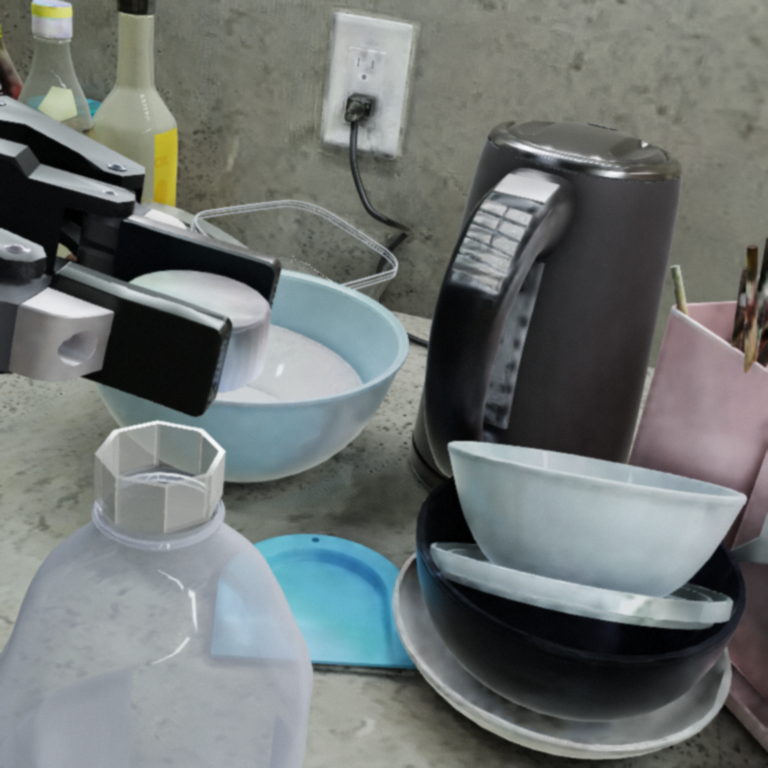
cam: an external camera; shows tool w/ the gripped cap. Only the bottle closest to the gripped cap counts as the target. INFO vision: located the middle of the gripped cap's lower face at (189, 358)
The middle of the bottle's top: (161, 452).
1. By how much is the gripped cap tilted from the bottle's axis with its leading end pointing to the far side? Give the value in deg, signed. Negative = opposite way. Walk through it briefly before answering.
If it were straight, the gripped cap would be seen about 64° from end-on
It's seen about 63° from end-on
Its top leans 64 - 63 = 1° to the near side, so its leading end points to the far side
Answer: 1
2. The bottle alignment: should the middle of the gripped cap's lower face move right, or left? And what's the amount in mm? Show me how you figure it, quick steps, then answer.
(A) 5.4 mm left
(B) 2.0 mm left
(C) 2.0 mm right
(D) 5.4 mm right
Leading end at (189, 358), bottle at (161, 452)
Gap along the axis ≈ 17.1 mm
Pushed straight on, it lands at (186, 423)
Its miss has a component of 23.8 px right
Scale that way ≈ 4.43 px/mm
Offset = 23.8 / 4.43 = 5.4 mm
Answer: A
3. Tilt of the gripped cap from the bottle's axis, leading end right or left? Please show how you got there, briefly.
Leading end at (189, 358)
10 mm back along its center line: (194, 319)
If it were straight, that would be at (191, 318)
The difference has a component of 2.3 px right
At about 4.53 px/mm, that's 2.3 / 4.53 = 0.5 mm
Its top leans asin(0.5 / 10) = 3° that way, so its leading end points left
Answer: left
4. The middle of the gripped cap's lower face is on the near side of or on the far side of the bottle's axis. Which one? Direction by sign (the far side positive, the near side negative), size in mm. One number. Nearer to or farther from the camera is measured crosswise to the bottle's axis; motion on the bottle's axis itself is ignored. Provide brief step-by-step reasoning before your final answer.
Leading end at (189, 358), bottle at (161, 452)
Gap along the axis ≈ 17.1 mm
Pushed straight on, it lands at (186, 423)
Its miss has a component of 30.2 px to the far side
Scale that way ≈ 2.21 px/mm
Offset = 30.2 / 2.21 = 13.7 mm
Answer: 13.7
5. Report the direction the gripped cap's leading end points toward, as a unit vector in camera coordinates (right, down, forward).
[-0.18, 0.87, 0.46]
